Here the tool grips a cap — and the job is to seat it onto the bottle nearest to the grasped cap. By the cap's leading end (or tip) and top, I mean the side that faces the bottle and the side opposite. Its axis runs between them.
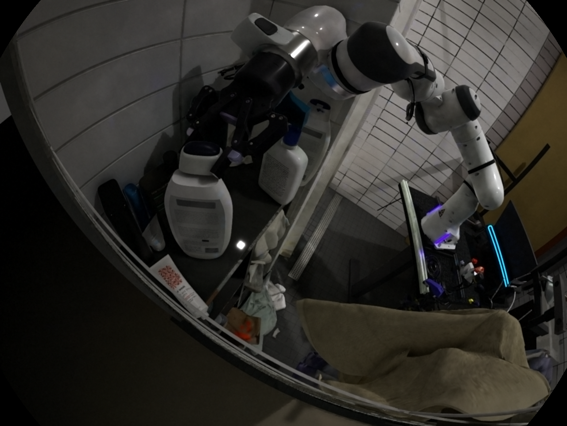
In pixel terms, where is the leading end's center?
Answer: [201, 166]

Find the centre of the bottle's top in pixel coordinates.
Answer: [195, 176]

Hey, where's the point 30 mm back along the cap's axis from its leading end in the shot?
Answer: [201, 146]

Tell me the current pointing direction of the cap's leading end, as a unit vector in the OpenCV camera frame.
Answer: [-0.24, 0.62, 0.75]

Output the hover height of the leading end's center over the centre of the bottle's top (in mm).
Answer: 5.9 mm

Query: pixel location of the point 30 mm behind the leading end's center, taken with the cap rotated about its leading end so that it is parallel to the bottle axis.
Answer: [201, 147]

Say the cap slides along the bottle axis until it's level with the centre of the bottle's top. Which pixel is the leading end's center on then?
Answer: [201, 169]

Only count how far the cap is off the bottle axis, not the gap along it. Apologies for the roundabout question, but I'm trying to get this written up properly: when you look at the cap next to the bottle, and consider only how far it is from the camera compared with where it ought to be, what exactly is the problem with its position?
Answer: It's too far from the camera

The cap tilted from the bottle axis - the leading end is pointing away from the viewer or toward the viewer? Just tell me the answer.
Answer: toward
